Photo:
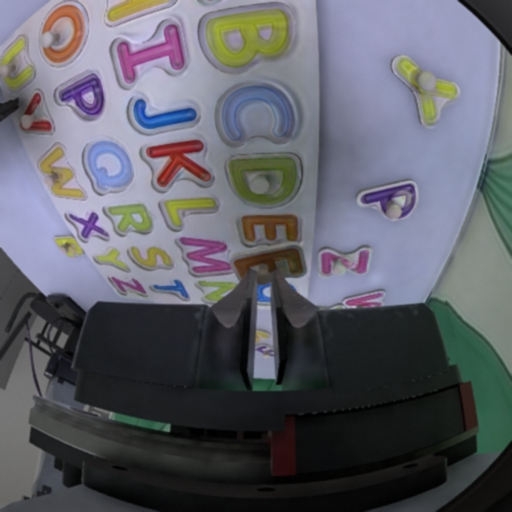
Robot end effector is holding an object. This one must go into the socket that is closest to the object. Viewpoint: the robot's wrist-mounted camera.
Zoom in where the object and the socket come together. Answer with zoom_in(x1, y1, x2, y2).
zoom_in(200, 180, 340, 320)
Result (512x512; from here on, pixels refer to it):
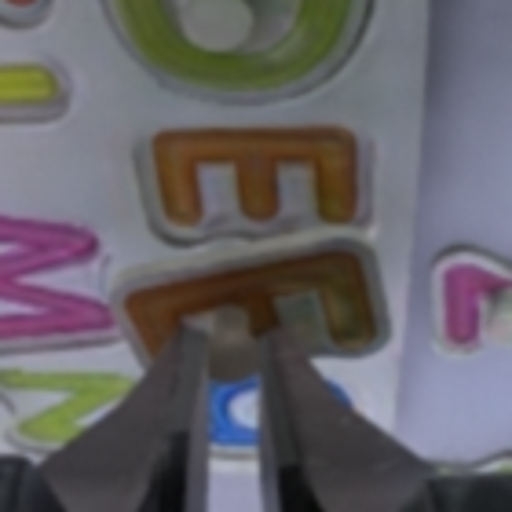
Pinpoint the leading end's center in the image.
[253, 307]
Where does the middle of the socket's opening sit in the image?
[255, 188]
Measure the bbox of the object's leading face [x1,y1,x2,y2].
[110, 226, 390, 376]
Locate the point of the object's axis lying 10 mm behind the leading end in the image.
[255, 353]
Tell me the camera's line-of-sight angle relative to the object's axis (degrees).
49°
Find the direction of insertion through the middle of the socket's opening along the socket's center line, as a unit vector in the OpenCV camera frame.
[0.11, -0.73, 0.68]
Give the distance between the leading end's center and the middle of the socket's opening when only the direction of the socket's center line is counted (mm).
31 mm
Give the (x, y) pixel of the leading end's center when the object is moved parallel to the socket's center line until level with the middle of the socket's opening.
[265, 187]
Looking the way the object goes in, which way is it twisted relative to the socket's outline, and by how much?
Counterclockwise, 9°
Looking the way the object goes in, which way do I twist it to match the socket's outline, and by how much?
Clockwise, 9°
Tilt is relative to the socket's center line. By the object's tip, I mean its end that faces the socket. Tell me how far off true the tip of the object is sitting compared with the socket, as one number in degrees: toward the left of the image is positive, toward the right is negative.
6°
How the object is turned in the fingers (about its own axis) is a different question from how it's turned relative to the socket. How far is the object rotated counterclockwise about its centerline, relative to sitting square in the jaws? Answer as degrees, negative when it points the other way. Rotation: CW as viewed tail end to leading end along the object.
15
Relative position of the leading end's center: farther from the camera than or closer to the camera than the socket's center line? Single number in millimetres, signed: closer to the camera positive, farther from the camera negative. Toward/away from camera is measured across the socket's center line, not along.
1
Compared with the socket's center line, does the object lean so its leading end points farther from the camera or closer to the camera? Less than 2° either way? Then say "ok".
ok
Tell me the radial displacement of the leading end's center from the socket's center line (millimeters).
2 mm
